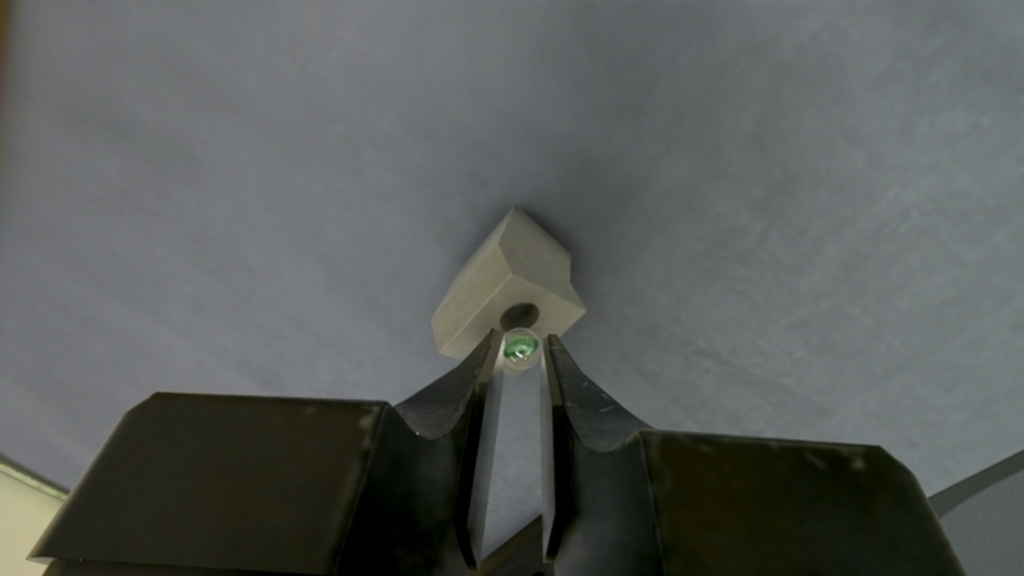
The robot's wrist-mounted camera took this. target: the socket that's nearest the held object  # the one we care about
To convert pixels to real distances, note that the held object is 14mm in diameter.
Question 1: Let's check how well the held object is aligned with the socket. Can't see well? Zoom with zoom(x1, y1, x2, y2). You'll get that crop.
zoom(460, 290, 560, 390)
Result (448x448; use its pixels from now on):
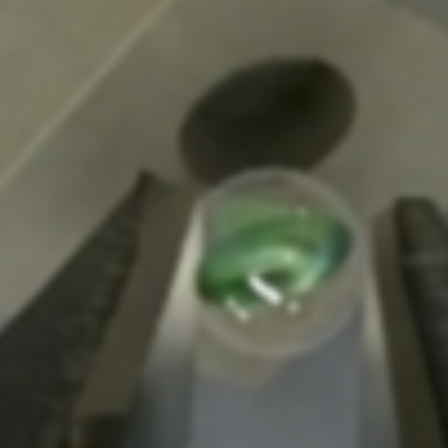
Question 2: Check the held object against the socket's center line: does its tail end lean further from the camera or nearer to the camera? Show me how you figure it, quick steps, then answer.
If it were straight, the held object would be seen about 51° from end-on
It's seen about 60° from end-on
Its tail end leans 60 - 51 = 9° further from the camera, so its leading end points nearer to the camera
Final answer: Further
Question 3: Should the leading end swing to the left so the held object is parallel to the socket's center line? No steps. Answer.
Yes
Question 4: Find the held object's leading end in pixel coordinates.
x=247, y=186
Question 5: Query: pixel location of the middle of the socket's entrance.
x=267, y=125
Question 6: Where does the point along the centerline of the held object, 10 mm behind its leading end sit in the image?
x=285, y=296
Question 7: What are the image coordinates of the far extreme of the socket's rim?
x=290, y=180
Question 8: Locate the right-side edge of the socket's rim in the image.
x=354, y=89
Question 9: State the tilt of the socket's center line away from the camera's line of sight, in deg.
49°
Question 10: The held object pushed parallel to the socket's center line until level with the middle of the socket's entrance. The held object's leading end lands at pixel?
x=230, y=145
